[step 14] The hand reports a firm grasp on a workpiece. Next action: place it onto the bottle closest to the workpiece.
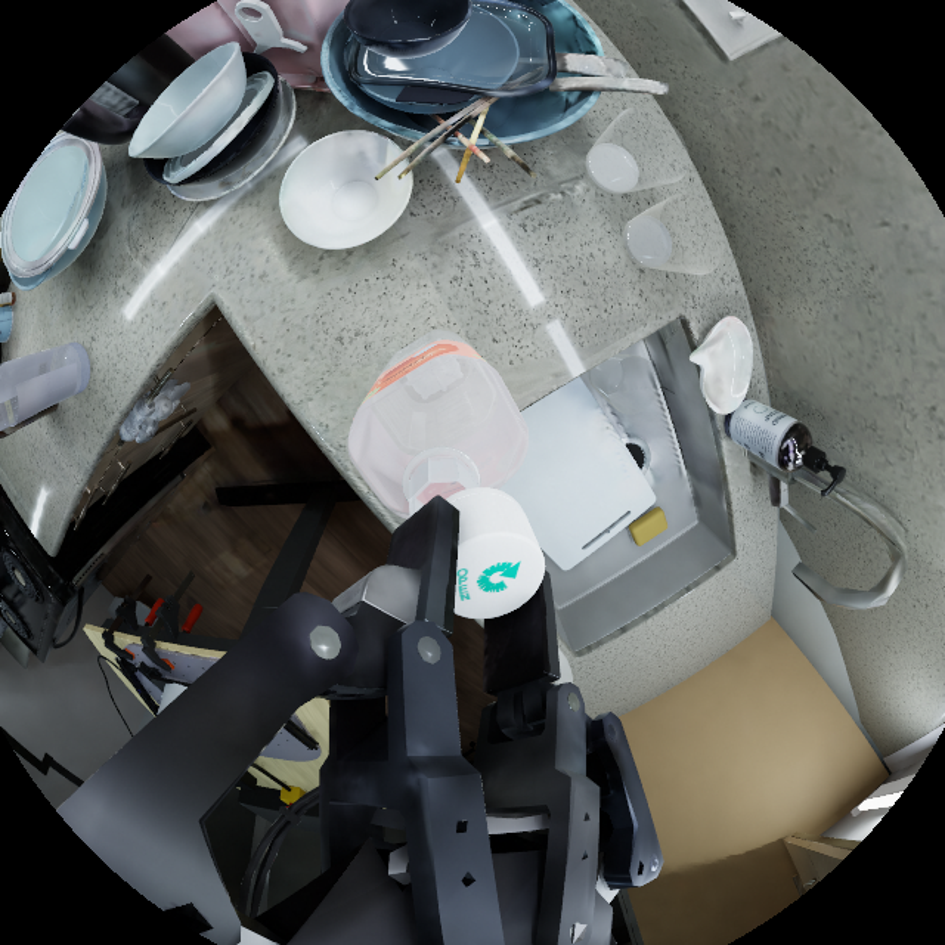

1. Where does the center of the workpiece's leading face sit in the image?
[475, 534]
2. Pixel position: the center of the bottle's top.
[445, 510]
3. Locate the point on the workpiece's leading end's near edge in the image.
[468, 487]
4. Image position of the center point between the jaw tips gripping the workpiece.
[474, 551]
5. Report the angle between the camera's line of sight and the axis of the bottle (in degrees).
31°
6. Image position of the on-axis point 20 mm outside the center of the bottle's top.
[449, 543]
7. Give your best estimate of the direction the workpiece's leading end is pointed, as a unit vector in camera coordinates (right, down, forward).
[-0.19, -0.40, 0.90]
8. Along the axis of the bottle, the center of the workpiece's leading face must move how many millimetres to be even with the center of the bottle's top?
19.8 mm
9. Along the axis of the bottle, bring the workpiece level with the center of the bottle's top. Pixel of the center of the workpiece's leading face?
[468, 502]
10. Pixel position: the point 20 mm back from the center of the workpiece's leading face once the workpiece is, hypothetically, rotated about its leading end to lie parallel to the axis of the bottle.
[484, 576]
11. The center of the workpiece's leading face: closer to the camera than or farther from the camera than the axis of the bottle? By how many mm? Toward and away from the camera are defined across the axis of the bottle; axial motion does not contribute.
Closer, 1.9 mm
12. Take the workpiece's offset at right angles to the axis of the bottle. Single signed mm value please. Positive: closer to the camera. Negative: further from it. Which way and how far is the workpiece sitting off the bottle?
1.9
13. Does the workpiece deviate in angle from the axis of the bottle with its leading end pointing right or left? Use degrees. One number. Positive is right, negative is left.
-5
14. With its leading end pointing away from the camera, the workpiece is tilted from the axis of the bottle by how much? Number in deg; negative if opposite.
1
